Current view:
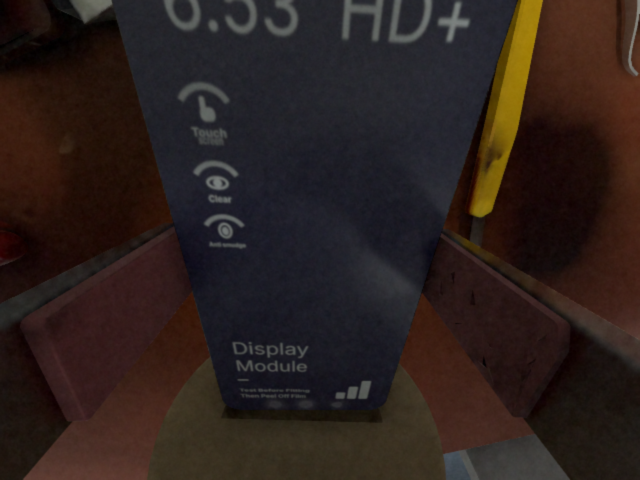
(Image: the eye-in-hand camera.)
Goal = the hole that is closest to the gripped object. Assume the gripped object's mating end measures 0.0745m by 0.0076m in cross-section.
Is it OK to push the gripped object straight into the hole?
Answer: No. Swing the gripped object's rear end 7° away from the camera, pivoting on its leading end. Shift the gripped object 1 mm left and 2 mm towards the camera. Then slide it straight in.
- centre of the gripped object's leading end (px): [305, 402]
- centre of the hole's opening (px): [303, 411]
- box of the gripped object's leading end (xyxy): [235, 394, 375, 410]
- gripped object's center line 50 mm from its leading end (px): [307, 332]
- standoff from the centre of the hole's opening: 4 mm
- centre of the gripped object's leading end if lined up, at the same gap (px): [303, 406]
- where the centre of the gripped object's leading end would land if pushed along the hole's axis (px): [304, 407]
